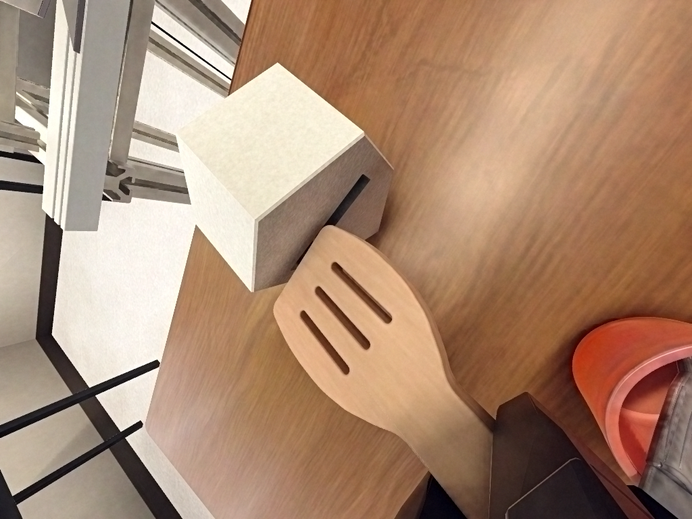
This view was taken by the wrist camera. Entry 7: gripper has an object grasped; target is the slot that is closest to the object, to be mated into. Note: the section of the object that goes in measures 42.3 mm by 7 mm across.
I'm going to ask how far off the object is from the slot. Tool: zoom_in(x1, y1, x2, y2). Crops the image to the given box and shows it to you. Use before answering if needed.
zoom_in(80, 50, 500, 470)
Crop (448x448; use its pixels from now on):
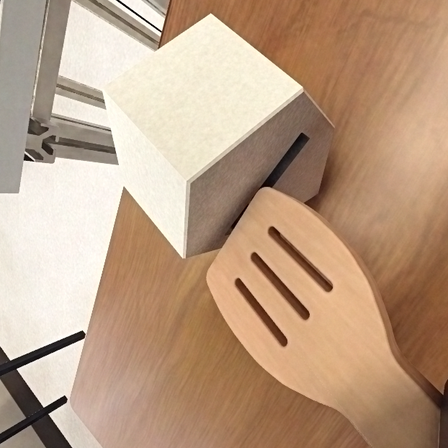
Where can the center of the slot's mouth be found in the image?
(265, 189)
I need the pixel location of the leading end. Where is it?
(238, 232)
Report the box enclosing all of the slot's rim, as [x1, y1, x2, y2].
[223, 132, 310, 236]
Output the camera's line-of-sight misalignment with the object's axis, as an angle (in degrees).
54
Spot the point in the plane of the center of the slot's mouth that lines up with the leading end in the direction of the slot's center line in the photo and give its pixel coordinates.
(229, 222)
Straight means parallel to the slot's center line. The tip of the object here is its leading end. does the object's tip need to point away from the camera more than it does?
no
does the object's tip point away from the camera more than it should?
yes
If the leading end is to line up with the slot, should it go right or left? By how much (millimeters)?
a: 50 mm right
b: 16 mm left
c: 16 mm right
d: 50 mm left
c
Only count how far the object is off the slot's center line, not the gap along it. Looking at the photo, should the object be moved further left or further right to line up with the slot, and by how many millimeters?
Further right, 16 mm
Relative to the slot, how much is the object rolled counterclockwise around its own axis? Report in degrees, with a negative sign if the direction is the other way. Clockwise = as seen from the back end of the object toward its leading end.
-4
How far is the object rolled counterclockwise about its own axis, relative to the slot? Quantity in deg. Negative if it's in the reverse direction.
-4
